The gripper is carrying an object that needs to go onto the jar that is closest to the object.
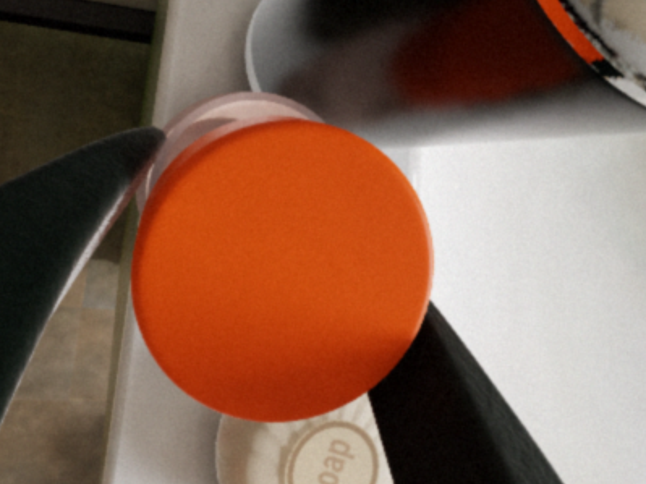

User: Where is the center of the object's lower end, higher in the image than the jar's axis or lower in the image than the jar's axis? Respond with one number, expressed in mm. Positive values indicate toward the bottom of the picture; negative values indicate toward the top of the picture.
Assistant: 9.5
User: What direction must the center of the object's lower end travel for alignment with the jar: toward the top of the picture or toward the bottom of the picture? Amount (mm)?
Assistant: 9.5 mm up
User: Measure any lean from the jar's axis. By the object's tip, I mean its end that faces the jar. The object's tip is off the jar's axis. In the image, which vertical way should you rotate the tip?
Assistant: Down
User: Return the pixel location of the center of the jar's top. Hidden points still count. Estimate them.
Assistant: x=256, y=197
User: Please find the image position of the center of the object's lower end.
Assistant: x=272, y=248
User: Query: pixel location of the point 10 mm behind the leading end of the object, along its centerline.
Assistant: x=282, y=263
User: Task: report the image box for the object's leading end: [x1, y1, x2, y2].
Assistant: [136, 115, 397, 374]
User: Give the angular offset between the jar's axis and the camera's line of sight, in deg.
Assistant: 14
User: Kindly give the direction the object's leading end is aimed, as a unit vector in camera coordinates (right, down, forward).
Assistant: [-0.16, -0.09, 0.98]
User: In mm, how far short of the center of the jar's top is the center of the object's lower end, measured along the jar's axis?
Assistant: Hard to tell when looking along the axis: probably 11 to 24 mm. A look from the side would help.
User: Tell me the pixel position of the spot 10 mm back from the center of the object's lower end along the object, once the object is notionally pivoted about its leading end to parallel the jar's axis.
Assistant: x=285, y=256
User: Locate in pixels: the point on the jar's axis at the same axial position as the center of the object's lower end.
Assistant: x=273, y=202
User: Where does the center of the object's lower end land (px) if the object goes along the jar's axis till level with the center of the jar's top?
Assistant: x=254, y=237
